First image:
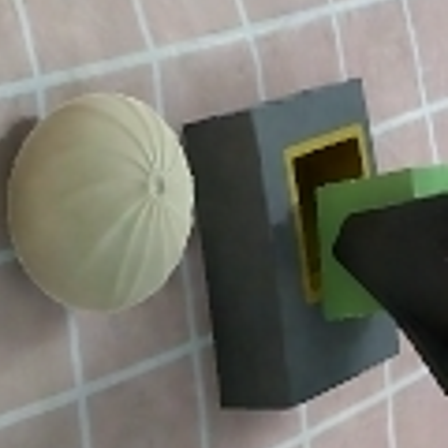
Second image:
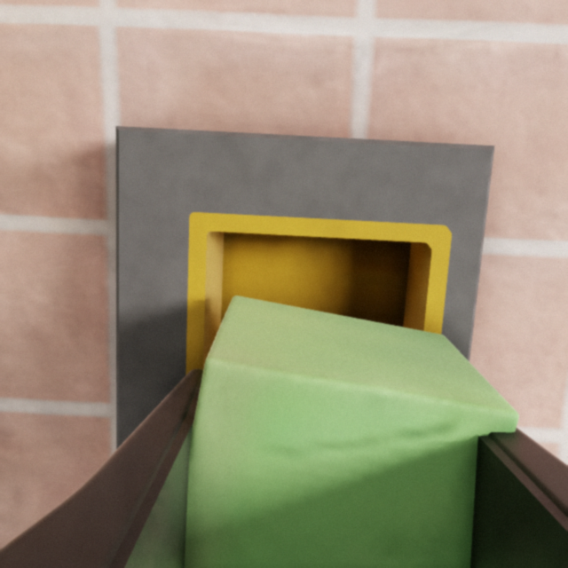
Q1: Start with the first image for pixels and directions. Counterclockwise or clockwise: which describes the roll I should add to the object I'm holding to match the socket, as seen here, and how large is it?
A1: Counterclockwise, 8°.
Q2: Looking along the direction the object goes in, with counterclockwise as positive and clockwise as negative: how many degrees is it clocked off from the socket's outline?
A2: -8°
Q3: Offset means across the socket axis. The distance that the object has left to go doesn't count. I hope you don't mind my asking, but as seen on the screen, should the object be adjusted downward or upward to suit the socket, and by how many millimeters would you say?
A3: Upward, 10.5 mm
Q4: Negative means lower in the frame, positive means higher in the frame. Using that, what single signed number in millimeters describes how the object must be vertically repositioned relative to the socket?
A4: +10.5 mm
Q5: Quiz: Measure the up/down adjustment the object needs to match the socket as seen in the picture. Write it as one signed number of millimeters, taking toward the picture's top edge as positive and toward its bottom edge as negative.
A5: +10.5 mm
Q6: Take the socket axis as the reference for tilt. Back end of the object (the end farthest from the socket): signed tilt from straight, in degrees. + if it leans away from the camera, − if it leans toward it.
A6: 3°
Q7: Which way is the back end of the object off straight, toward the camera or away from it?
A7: Away from the camera, by 3°.
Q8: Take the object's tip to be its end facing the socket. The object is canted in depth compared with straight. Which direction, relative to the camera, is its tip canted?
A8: Toward the camera
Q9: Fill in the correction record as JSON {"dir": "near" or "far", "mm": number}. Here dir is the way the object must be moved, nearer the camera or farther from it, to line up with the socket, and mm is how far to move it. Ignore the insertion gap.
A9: {"dir": "near", "mm": 3.0}
